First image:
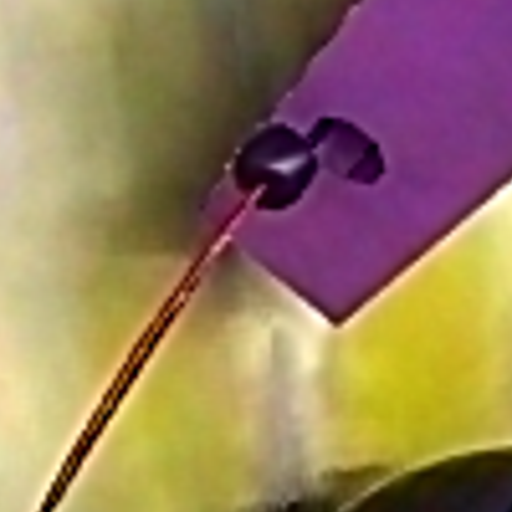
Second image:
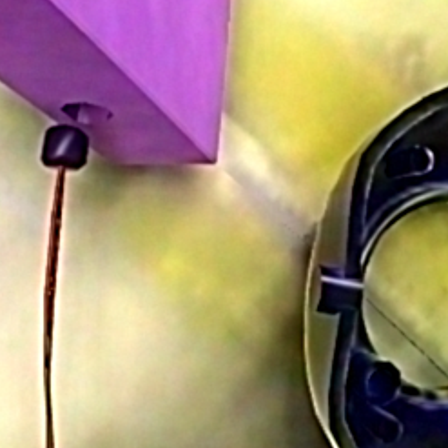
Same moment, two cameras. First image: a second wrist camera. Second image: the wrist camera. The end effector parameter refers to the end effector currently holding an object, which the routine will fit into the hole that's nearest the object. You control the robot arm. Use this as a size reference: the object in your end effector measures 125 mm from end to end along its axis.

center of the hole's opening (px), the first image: (344, 153)
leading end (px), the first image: (287, 143)
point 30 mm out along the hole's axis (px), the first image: (131, 428)
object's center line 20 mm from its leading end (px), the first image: (157, 328)
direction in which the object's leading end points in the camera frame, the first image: [0.56, -0.77, 0.29]
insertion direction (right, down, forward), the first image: [0.60, -0.74, 0.31]
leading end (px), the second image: (65, 130)
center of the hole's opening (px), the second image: (88, 113)
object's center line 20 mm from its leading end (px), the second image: (53, 277)
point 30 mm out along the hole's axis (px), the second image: (57, 342)
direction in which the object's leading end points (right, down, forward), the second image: [0.08, -0.99, 0.13]
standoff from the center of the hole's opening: 1.7 mm
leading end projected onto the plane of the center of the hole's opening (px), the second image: (67, 118)
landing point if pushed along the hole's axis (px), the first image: (297, 130)
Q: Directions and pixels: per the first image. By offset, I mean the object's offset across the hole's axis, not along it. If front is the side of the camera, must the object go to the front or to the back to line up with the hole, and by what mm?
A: To the front, 1.6 mm.
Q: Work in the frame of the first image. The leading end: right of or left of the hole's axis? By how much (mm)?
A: 4.1 mm left
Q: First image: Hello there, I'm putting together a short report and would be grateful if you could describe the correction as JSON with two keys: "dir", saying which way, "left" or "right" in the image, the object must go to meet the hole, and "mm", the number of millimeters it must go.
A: {"dir": "right", "mm": 4.1}
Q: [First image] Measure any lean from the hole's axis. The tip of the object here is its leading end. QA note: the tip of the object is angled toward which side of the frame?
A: Left
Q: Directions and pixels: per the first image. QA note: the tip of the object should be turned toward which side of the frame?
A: Right
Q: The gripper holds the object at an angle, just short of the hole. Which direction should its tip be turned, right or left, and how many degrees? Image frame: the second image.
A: Right, 3 degrees
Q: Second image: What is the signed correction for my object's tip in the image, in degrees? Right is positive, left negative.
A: 3°
